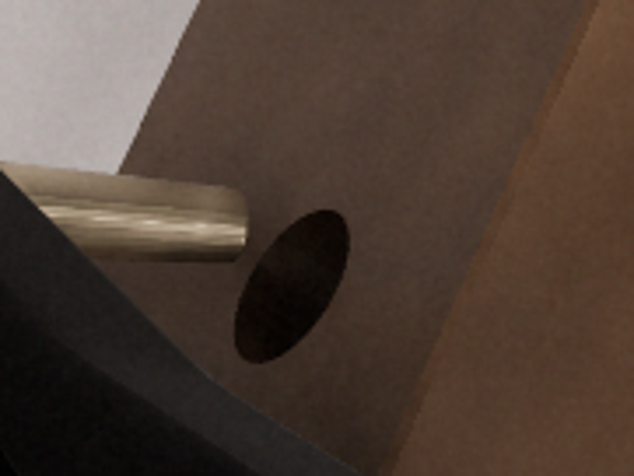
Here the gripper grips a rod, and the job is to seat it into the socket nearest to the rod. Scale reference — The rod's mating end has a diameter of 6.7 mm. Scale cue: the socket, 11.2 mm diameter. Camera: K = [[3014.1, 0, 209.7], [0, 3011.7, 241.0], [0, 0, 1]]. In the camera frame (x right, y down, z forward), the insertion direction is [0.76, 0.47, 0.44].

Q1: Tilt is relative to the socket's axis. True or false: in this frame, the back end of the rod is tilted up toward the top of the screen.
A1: False
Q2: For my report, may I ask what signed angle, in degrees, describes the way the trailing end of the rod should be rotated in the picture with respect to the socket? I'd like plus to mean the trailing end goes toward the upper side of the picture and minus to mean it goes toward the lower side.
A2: +24°
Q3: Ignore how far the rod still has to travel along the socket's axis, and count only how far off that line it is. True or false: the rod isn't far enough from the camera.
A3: False
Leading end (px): (232, 226)
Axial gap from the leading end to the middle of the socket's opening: 2.0 mm
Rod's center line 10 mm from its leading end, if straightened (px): (115, 152)
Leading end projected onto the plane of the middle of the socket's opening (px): (255, 240)
